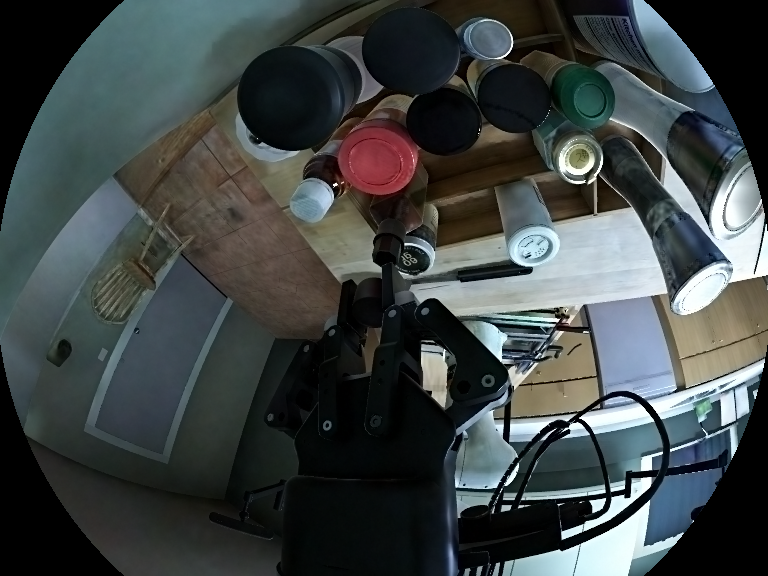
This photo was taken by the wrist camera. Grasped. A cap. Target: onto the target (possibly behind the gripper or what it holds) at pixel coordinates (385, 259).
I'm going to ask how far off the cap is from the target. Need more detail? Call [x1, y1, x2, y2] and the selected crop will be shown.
[330, 220, 450, 340]
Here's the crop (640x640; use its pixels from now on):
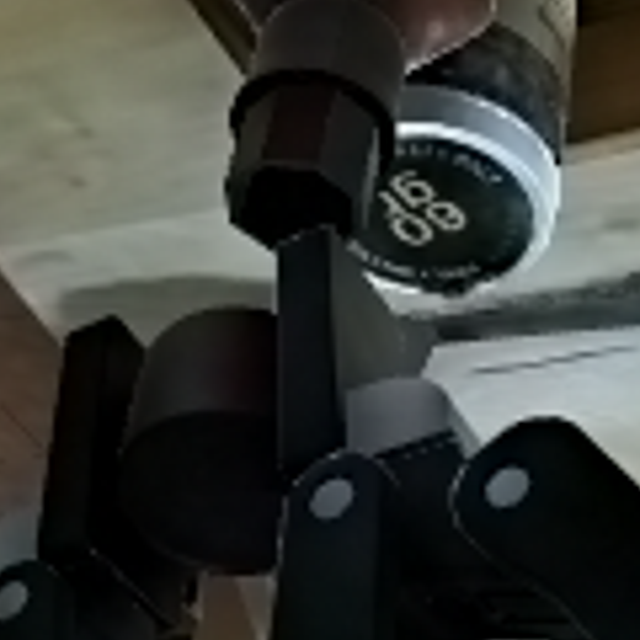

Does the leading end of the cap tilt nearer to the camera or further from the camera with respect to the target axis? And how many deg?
16° further

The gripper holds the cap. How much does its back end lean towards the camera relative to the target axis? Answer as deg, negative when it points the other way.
16

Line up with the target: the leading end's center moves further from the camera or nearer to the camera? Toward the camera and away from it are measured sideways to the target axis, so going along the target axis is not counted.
Further

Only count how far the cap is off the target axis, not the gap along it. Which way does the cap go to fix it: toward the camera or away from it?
Away from the camera, 6.4 mm.

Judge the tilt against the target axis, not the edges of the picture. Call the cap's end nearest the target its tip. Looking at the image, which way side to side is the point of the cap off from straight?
Left

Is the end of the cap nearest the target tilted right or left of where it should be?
left

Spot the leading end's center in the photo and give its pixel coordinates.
[242, 389]

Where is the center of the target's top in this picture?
[294, 209]

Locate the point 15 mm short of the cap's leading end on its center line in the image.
[231, 470]

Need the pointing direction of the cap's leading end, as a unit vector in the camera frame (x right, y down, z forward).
[0.07, -0.63, 0.78]

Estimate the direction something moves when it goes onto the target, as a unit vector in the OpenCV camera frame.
[0.18, -0.80, 0.58]

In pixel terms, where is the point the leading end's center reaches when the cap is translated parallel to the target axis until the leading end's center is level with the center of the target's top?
[295, 179]
